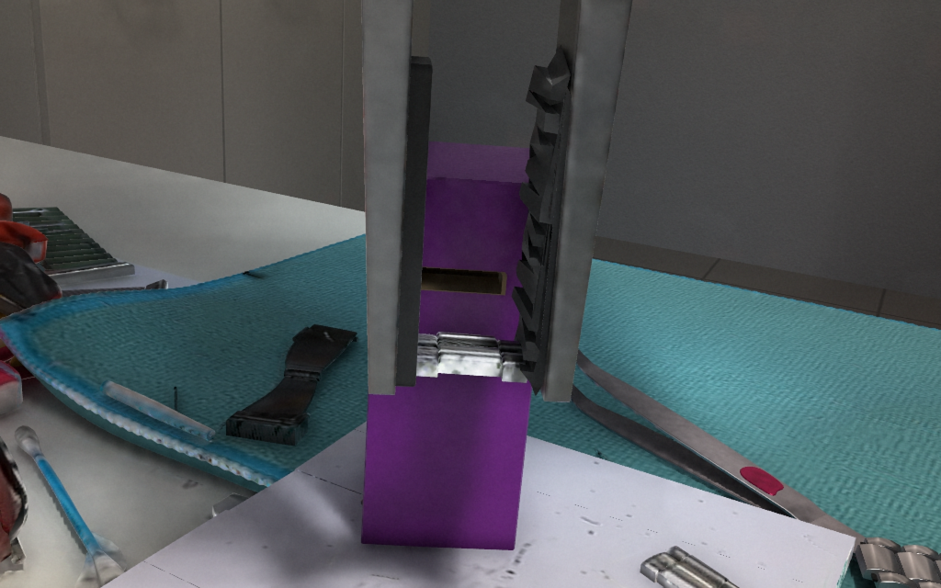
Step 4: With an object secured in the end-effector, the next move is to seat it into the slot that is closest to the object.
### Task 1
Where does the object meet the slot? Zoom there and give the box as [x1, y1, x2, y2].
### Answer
[350, 230, 600, 480]
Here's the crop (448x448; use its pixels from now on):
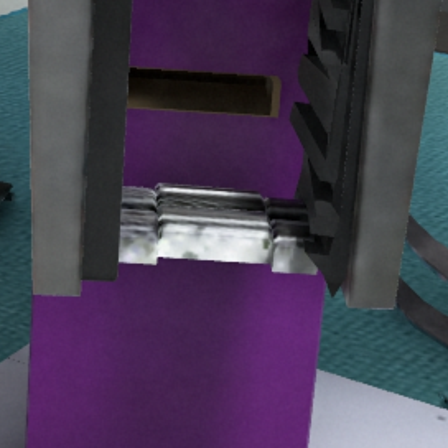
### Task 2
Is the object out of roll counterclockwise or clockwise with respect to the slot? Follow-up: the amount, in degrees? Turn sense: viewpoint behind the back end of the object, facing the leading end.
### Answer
clockwise, 1 degree
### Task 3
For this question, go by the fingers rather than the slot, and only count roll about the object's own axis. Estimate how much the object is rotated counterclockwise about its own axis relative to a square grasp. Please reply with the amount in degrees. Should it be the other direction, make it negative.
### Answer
-1
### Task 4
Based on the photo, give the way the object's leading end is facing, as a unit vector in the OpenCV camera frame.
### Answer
[-0.05, -0.25, 0.97]
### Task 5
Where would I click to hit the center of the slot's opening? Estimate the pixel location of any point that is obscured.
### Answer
(183, 90)
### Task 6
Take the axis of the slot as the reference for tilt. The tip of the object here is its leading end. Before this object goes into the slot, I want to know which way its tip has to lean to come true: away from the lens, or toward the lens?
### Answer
Toward the lens
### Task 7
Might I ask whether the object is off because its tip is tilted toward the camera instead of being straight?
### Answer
No
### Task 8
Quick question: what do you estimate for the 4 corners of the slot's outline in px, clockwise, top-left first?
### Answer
(94, 65), (274, 77), (270, 115), (92, 104)
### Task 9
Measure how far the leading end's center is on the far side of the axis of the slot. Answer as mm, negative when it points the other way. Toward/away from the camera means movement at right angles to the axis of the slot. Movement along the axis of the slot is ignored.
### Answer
2
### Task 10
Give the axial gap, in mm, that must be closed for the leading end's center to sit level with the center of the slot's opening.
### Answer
24 mm
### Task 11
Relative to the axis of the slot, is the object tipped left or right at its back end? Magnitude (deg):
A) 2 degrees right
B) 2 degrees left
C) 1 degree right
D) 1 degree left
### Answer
A
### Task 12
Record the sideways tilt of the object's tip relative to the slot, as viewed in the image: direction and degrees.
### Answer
Left, 2°
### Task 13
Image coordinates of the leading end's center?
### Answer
(206, 197)
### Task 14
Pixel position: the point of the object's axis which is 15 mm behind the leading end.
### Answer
(214, 249)
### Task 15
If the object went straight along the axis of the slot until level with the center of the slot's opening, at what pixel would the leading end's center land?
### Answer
(201, 108)
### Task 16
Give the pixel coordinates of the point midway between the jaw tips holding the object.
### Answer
(209, 249)
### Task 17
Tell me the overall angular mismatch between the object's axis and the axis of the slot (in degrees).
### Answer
6 degrees
